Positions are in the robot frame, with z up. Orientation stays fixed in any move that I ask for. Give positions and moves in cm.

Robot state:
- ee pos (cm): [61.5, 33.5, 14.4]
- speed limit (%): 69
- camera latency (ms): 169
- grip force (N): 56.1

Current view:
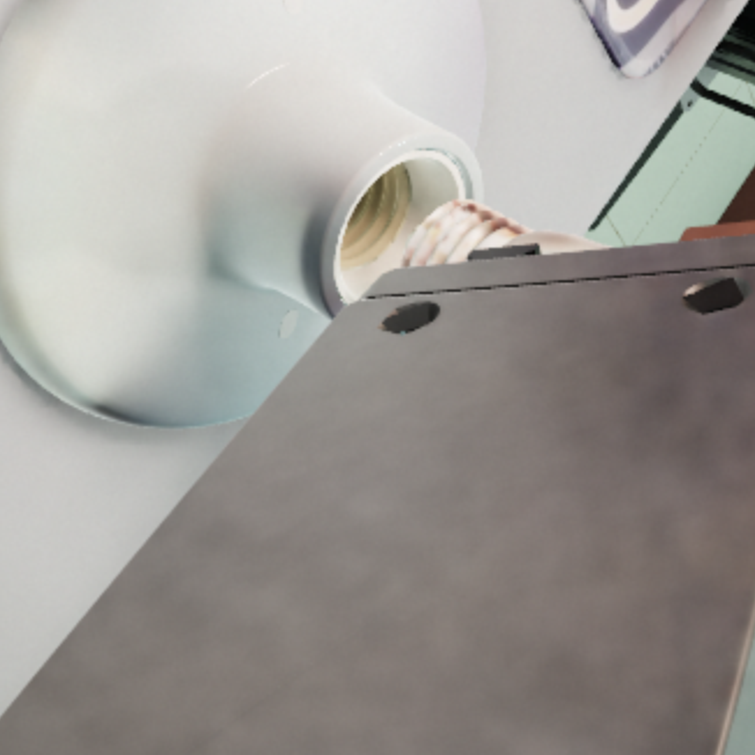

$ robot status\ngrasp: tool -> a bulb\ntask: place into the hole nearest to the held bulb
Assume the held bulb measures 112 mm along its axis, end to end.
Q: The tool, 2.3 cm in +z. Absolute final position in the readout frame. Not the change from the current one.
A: [61.5, 33.5, 16.7]
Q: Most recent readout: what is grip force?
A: 56.1 N
